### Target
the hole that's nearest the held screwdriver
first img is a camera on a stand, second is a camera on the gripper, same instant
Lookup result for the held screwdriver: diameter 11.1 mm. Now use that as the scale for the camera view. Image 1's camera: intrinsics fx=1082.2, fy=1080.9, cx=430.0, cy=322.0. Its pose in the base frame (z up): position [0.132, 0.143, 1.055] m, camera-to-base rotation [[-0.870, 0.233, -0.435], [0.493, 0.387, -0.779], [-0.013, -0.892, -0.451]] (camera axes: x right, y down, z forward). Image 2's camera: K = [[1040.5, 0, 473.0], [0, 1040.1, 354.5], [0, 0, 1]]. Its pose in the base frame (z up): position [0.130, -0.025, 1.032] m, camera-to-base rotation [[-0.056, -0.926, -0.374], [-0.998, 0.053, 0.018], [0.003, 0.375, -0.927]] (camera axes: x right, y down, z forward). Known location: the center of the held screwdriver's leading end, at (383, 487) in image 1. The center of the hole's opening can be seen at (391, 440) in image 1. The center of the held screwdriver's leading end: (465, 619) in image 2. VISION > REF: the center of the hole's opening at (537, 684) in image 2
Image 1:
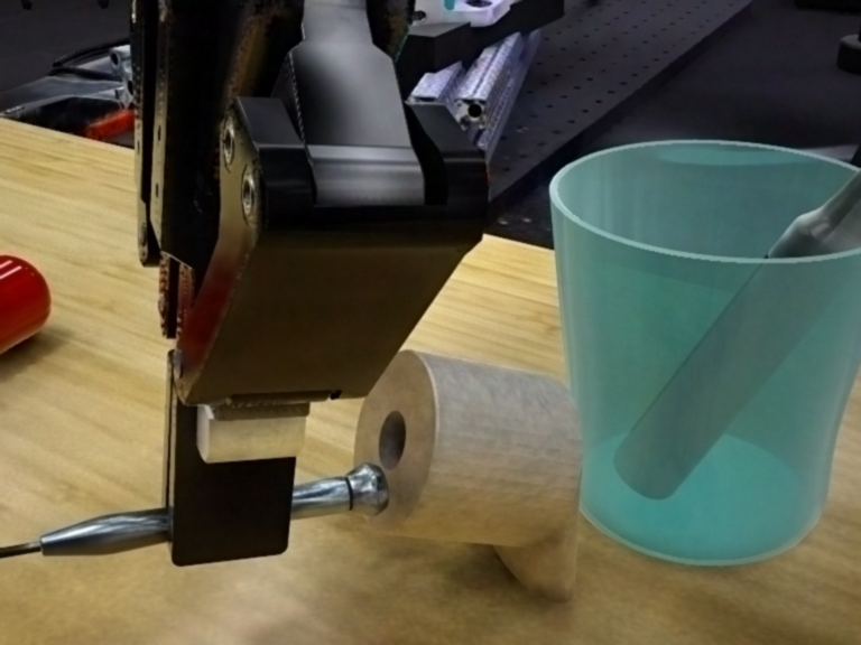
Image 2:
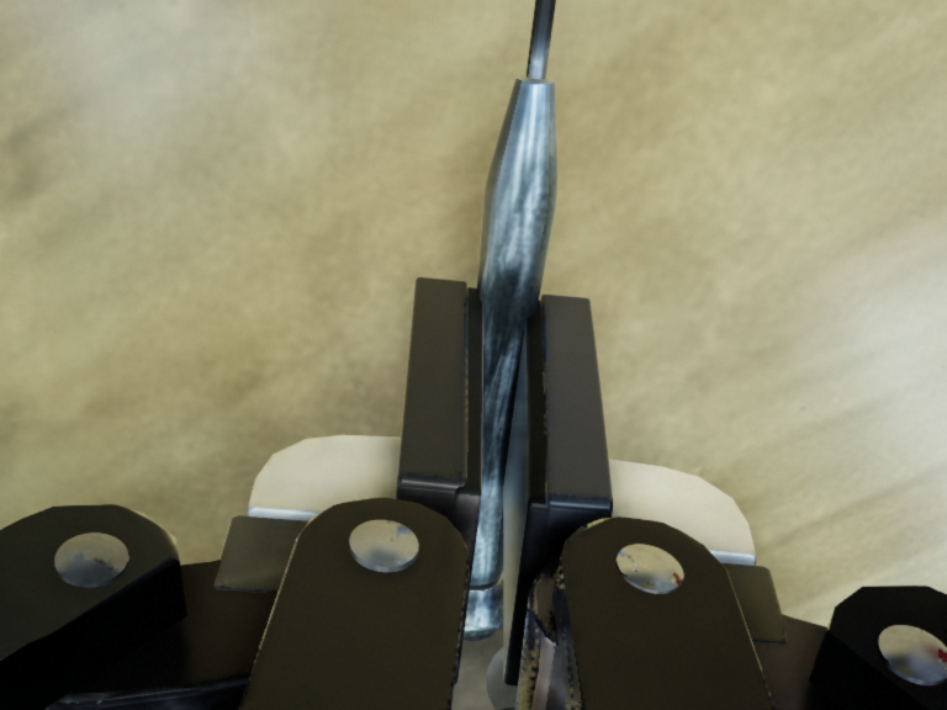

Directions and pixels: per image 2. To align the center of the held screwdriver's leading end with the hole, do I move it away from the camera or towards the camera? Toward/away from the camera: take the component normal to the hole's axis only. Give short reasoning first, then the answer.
Image 2: leading end at (465, 619), hole at (537, 684)
Image 1: leading end at (383, 487), hole at (391, 440)
Let g be the gap along the axis, d the offset away from image 2's camera, and s the offset to the right in image 2
s ≈ -10.2 mm
In image 2 it looks 4.6 mm out along the axis: 0.5 g + 0.86 d + 0.07 s = 4.6
In image 1 it looks 0.4 mm out along the axis: 0.9 g + 0.26 d + 0.34 s = 0.4
Solving: g = 3.0 mm, d = 4.4 mm
=> Towards

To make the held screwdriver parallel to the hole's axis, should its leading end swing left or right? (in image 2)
Left

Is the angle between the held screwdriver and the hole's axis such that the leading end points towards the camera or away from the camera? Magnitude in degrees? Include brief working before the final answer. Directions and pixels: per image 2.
If it were straight, the held screwdriver would be seen about 33° from end-on
It's seen about 50° from end-on
Its tail end leans 50 - 33 = 17° away from the camera, so its leading end points towards the camera
=> 17° towards

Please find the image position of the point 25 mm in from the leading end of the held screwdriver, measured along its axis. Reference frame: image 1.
(261, 508)

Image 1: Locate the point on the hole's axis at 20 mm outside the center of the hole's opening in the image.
(303, 428)

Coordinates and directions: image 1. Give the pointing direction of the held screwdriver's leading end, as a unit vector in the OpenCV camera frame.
[0.94, -0.11, 0.33]

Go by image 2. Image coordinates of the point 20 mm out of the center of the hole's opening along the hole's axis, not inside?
(564, 590)

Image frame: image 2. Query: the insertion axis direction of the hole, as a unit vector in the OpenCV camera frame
[-0.10, 0.72, 0.69]

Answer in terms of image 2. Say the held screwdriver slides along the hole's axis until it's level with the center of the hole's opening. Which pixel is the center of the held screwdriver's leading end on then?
(463, 633)

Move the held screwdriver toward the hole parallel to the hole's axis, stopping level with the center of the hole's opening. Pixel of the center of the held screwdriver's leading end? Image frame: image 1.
(396, 489)
